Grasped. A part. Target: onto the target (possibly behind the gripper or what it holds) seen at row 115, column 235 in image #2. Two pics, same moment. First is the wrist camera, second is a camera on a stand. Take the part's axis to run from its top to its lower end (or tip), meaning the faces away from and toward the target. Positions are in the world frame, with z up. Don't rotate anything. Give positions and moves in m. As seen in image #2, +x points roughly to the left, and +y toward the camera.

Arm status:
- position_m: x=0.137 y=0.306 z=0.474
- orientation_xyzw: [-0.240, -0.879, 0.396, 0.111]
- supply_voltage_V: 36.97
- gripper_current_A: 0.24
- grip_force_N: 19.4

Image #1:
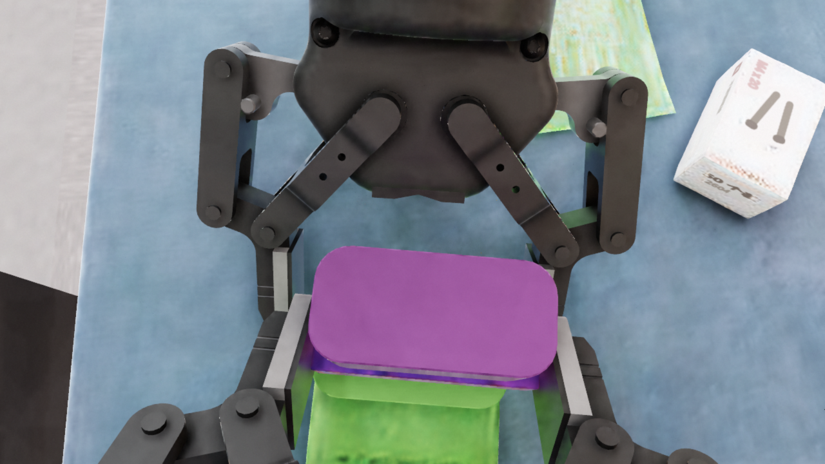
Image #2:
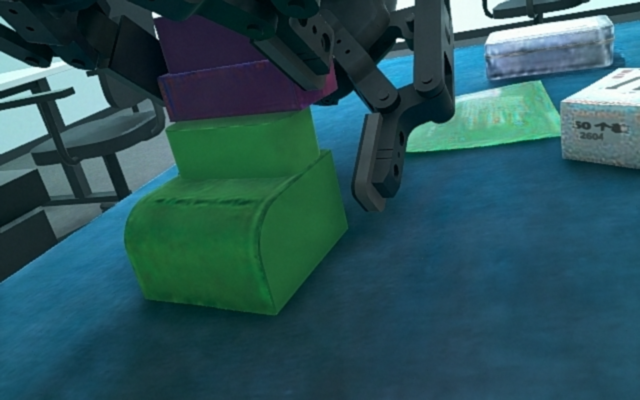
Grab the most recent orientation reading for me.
[-0.240, -0.879, 0.396, 0.111]
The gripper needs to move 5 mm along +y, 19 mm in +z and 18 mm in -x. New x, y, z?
x=0.119 y=0.311 z=0.493
